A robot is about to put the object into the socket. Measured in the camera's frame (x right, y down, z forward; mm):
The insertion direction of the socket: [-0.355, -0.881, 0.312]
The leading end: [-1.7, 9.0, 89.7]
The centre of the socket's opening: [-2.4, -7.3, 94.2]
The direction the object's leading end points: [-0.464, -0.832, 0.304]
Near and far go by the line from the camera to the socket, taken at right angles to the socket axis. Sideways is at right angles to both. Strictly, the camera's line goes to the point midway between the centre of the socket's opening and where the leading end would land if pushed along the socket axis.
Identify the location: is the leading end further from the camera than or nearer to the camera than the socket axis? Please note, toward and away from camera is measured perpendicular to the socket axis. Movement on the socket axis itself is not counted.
Further

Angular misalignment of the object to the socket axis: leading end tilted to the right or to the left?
Left

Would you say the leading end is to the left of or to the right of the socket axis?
Left
